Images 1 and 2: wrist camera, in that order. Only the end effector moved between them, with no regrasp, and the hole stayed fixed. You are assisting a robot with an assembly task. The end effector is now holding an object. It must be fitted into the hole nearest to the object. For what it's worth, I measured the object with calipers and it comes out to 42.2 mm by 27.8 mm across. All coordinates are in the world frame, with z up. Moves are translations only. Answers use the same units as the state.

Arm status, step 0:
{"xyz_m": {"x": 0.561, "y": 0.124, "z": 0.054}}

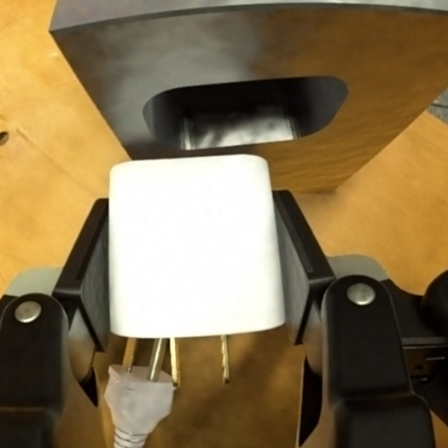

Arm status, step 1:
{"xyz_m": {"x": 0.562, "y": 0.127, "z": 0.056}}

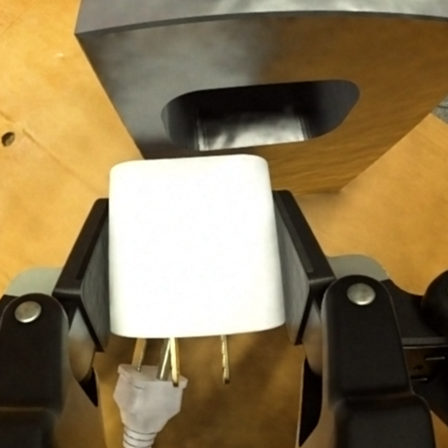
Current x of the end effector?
0.562
